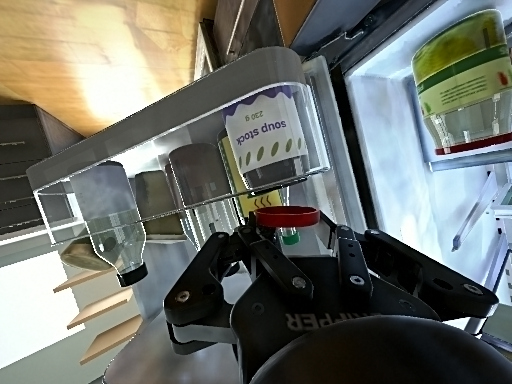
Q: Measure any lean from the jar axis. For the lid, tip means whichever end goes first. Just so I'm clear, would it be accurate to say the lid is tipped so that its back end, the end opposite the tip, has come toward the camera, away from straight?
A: Yes
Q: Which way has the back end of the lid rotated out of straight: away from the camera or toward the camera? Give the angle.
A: Toward the camera, 4°
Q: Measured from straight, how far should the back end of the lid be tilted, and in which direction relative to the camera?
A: 4°, away from the camera
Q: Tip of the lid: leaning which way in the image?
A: Right
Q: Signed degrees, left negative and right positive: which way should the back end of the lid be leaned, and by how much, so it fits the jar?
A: +13°
